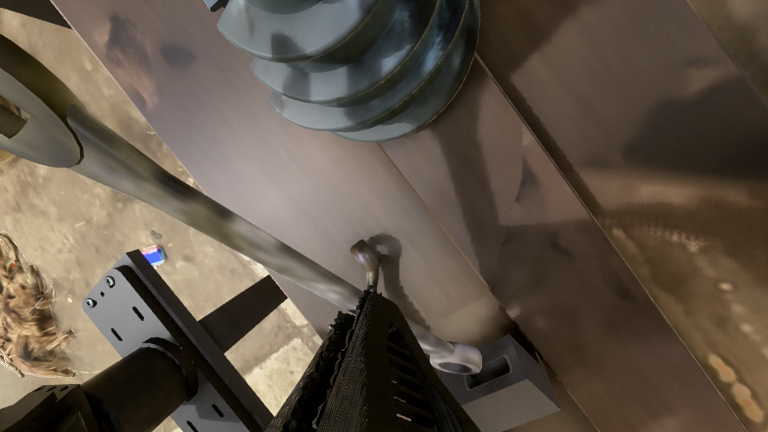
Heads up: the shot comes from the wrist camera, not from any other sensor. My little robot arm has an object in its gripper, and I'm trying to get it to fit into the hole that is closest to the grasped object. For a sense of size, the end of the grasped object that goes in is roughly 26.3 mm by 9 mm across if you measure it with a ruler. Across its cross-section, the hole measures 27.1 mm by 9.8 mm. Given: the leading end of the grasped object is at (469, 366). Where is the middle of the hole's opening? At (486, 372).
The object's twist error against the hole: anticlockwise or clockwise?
The twist error is clockwise.
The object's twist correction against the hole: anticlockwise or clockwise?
The twist correction is anticlockwise.
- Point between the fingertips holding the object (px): (368, 307)
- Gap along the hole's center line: 15.5 mm
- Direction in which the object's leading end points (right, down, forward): [0.69, 0.55, 0.47]
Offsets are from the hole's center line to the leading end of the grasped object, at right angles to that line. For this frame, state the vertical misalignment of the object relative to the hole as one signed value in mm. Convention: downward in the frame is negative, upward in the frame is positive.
-3.3 mm
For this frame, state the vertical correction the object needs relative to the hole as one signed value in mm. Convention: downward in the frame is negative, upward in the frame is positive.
+3.3 mm
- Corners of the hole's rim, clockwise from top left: (464, 373), (505, 355), (511, 371), (468, 390)
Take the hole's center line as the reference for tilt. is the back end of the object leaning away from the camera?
no
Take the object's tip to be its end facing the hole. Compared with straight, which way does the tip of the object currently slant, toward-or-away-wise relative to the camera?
Away from the camera
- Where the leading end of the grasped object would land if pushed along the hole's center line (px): (484, 378)
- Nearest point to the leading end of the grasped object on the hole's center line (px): (472, 360)
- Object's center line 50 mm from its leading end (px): (409, 332)
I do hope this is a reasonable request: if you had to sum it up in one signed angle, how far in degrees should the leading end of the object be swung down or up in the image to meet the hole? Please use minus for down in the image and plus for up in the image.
-6°
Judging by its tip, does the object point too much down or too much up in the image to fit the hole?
up
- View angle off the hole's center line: 36 degrees
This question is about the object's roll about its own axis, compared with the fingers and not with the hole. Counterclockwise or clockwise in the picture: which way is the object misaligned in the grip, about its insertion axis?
clockwise
